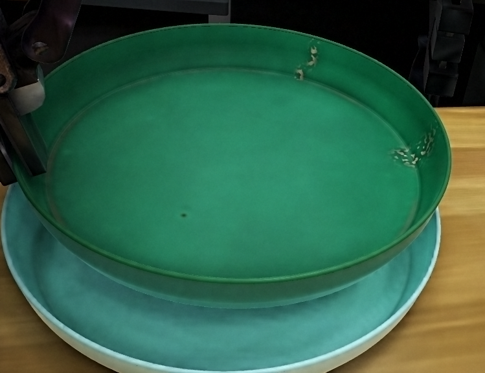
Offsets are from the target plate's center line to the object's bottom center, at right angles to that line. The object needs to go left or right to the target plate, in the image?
Left

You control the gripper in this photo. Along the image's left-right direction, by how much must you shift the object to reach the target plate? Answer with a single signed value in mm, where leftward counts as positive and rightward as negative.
+3.0 mm

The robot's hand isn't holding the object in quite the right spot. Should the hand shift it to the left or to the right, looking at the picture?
It should shift it to the left.

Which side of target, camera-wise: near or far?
Far.

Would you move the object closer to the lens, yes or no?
Yes
